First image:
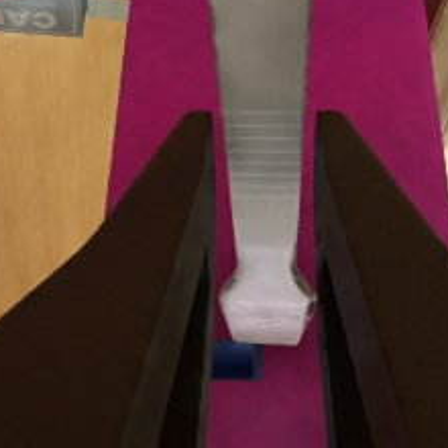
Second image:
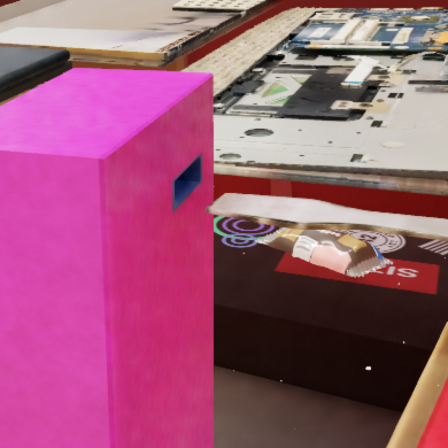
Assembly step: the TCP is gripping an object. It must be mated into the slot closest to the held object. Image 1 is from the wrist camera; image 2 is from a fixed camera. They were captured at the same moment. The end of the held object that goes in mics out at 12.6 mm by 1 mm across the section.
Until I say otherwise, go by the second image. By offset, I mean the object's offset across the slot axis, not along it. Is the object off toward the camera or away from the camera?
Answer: toward the camera
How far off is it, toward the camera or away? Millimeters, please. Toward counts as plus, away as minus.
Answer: +10.1 mm
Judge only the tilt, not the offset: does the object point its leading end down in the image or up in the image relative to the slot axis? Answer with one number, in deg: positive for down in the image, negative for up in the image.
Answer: -1
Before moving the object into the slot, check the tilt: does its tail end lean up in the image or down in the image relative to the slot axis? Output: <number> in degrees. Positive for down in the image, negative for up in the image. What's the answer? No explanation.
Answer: 1
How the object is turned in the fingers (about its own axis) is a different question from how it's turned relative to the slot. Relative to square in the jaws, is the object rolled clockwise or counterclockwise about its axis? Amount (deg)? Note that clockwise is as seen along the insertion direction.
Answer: clockwise, 1°
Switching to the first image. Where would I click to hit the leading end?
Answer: (266, 342)
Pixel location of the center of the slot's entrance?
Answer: (200, 359)
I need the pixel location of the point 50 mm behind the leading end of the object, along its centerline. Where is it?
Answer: (262, 179)
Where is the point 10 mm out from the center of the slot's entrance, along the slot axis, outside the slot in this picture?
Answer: (197, 336)
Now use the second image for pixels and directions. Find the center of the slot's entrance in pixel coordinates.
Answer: (188, 181)
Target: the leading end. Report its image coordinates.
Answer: (211, 202)
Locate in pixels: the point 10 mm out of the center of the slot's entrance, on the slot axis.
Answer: (238, 185)
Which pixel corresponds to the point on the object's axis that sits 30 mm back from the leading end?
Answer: (384, 222)
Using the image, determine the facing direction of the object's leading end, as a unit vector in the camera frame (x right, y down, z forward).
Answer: [-0.89, -0.10, 0.45]
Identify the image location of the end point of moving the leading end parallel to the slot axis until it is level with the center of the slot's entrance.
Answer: (171, 198)
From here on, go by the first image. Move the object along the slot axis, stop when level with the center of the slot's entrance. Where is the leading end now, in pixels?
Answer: (267, 360)
